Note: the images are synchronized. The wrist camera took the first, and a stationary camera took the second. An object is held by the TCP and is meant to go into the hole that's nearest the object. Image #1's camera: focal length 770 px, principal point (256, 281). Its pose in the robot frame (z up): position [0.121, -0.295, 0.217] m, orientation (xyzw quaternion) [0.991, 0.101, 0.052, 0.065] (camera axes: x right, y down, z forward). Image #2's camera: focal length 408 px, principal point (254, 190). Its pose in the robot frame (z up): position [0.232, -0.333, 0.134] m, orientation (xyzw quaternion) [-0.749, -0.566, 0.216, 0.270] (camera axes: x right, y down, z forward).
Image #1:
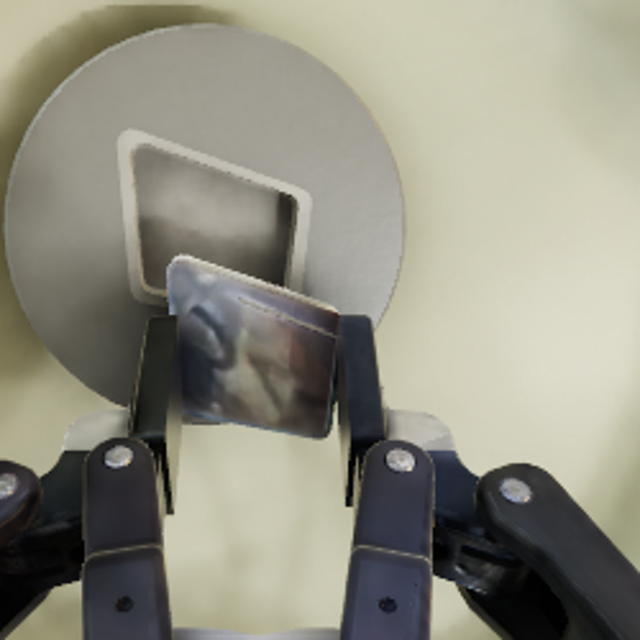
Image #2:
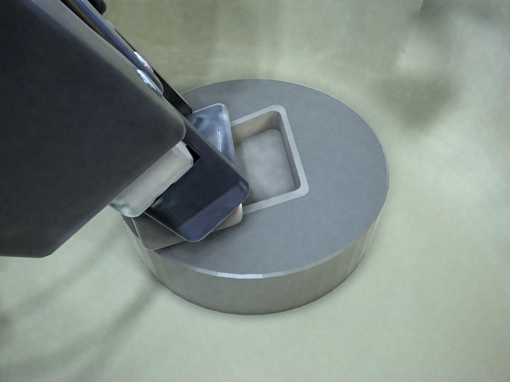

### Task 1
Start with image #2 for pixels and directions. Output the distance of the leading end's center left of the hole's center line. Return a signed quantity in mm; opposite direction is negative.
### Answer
20.9
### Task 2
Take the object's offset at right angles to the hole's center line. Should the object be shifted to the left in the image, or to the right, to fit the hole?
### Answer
It should be shifted to the right.
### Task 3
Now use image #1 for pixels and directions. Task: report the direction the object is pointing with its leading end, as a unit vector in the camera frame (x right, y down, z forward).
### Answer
[-0.03, -0.13, 0.99]
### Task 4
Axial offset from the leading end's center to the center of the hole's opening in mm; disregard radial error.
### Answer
5.5 mm
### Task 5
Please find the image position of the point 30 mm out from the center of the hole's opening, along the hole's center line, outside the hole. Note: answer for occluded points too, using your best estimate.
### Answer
(214, 243)
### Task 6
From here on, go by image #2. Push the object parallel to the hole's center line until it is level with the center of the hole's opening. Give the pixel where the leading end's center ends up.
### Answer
(194, 199)
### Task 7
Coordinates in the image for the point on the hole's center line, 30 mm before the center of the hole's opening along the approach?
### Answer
(248, 85)
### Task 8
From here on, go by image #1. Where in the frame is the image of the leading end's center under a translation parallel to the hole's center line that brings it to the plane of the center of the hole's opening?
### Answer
(247, 334)
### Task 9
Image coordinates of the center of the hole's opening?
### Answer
(209, 231)
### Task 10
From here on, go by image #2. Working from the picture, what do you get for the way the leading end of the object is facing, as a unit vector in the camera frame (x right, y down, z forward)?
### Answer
[0.04, 0.69, 0.72]
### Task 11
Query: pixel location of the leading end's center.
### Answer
(192, 188)
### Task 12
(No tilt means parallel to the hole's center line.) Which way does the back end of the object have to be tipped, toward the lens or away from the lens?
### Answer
Toward the lens
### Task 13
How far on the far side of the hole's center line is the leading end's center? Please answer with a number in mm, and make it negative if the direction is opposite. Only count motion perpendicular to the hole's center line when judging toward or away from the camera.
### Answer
-17.2
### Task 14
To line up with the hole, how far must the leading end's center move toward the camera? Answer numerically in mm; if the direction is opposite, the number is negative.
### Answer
-17.2
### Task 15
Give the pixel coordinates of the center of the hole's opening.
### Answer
(250, 155)
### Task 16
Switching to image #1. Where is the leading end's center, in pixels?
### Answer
(249, 339)
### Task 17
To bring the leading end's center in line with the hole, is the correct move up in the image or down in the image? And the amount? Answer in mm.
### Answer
Up, 25.5 mm
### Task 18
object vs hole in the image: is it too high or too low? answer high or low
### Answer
low
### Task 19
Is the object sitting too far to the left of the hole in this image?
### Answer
No
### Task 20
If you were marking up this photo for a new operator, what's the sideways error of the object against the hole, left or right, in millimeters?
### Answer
Right, 9.1 mm
